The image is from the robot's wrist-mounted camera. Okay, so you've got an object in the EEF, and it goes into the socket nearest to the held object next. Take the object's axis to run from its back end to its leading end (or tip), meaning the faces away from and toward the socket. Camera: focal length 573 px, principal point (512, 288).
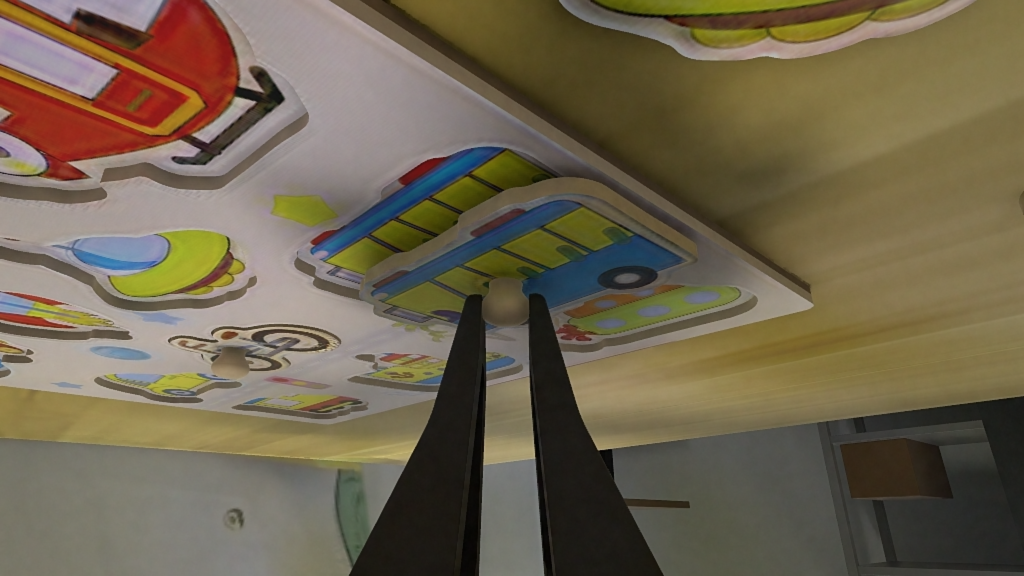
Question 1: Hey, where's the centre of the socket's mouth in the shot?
(446, 255)

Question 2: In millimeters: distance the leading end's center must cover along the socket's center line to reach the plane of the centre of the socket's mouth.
2.4 mm

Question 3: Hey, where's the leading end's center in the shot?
(507, 273)

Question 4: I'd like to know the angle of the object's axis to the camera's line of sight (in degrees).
66

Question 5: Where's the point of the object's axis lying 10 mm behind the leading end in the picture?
(507, 312)

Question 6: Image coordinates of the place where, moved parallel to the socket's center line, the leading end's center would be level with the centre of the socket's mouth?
(507, 264)

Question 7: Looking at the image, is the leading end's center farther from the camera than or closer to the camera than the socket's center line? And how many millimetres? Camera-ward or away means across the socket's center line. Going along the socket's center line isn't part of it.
4.4 mm farther

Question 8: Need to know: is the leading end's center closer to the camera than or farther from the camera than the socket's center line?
Farther

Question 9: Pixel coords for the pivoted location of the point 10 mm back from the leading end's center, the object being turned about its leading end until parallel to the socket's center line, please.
(508, 312)

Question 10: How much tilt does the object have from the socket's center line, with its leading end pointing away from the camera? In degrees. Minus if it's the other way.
0
